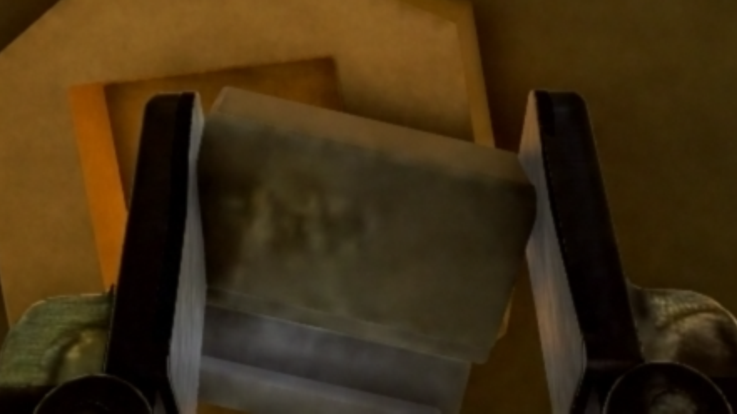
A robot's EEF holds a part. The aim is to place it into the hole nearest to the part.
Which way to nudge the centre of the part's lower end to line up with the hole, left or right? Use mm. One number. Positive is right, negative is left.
-21
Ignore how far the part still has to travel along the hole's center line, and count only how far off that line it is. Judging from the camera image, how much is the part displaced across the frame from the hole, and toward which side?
21 mm toward the right
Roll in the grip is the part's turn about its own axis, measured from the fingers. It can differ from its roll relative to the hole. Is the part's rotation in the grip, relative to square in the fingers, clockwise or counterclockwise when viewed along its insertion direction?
Clockwise
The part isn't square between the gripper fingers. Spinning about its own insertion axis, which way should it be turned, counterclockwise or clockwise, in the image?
counterclockwise
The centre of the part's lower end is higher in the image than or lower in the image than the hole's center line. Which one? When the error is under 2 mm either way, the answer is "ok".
Lower
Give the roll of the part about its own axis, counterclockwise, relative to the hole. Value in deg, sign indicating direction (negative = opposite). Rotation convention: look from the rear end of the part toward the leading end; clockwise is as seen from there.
-23
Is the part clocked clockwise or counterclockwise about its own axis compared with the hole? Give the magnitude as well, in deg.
23° clockwise
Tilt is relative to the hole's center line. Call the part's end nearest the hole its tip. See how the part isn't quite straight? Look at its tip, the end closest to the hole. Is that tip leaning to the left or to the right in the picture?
Left
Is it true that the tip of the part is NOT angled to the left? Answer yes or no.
no
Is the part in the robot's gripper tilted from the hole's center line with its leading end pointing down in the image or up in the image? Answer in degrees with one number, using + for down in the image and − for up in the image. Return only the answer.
2
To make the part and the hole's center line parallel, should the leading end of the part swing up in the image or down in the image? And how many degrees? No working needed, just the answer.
2° up
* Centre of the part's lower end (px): (337, 259)
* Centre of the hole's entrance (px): (220, 205)
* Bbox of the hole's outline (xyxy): [66, 53, 380, 346]
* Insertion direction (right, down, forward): [0.22, -0.11, 0.97]
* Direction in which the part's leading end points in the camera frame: [-0.01, -0.07, 1.00]
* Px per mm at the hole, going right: 6.1
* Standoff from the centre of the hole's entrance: 10 mm
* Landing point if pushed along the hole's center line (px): (353, 232)
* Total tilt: 13°
